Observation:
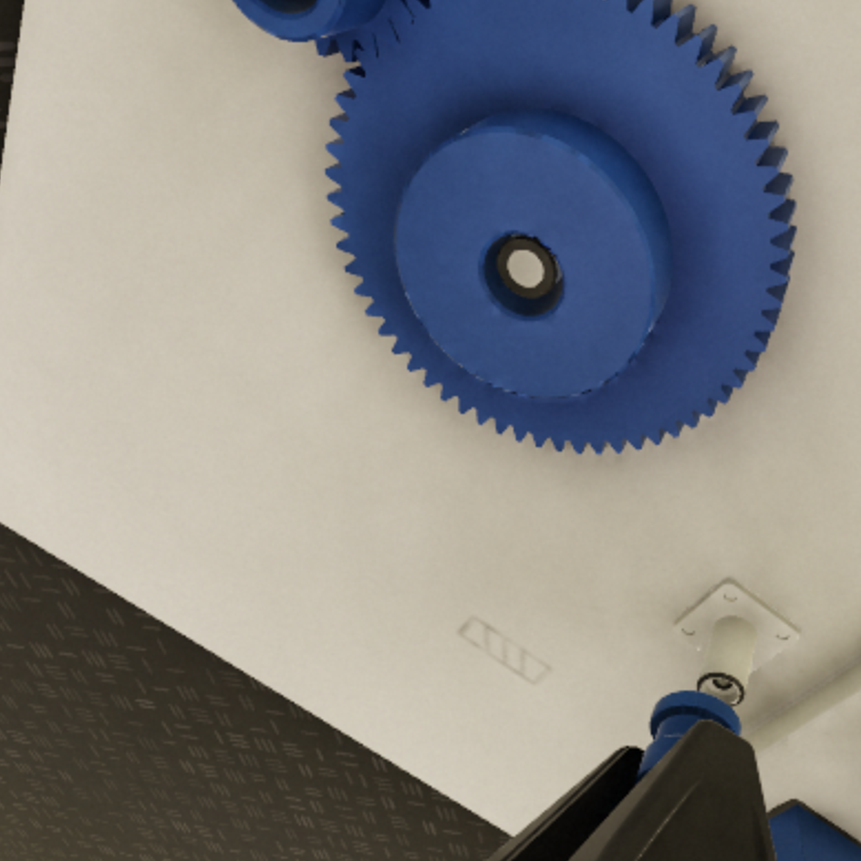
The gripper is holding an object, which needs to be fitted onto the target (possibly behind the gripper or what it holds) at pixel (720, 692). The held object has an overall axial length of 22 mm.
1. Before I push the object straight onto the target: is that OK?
Not yet. Shift the object 2.6 mm right and 1.7 mm away from the camera. Then guide it straight on.
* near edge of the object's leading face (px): (704, 690)
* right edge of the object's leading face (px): (741, 731)
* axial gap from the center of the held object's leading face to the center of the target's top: 8.6 mm
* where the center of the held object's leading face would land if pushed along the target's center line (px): (707, 681)
